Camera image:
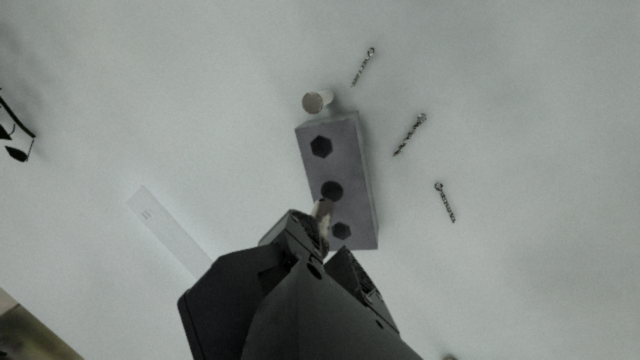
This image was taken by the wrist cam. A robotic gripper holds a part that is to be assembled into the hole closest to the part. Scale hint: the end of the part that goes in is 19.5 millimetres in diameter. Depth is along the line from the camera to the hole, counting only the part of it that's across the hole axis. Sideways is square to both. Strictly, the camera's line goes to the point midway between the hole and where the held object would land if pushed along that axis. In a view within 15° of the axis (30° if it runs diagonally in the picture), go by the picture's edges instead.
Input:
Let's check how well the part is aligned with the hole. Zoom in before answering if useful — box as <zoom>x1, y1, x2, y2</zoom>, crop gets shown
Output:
<zoom>280, 140, 380, 240</zoom>
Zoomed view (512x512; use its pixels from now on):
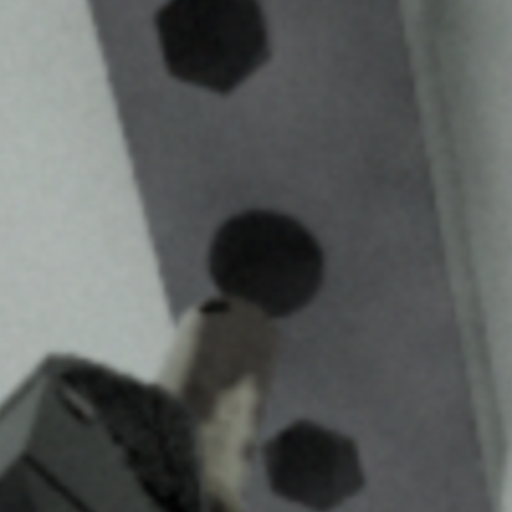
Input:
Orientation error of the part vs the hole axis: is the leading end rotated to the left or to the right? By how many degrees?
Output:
left, 2 deg
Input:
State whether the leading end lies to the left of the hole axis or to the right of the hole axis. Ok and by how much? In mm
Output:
left, 0.2 mm
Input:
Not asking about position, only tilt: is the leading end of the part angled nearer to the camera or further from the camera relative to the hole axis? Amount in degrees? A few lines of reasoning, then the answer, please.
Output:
If it were straight, the part would be seen about 31° from end-on
It's seen about 28° from end-on
Its tail end leans 31 - 28 = 3° nearer to the camera, so its leading end points further from the camera
Final answer: further, 3 deg
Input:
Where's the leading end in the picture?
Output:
(228, 344)
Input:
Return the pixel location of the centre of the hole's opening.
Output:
(265, 264)
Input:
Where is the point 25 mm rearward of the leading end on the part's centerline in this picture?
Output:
(204, 411)
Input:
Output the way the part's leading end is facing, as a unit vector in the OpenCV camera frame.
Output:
[0.18, -0.34, 0.92]
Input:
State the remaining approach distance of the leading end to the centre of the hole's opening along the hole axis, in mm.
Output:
31.3 mm
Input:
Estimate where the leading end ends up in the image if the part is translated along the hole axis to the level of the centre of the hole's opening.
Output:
(261, 270)
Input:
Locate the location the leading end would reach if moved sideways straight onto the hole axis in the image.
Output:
(232, 338)
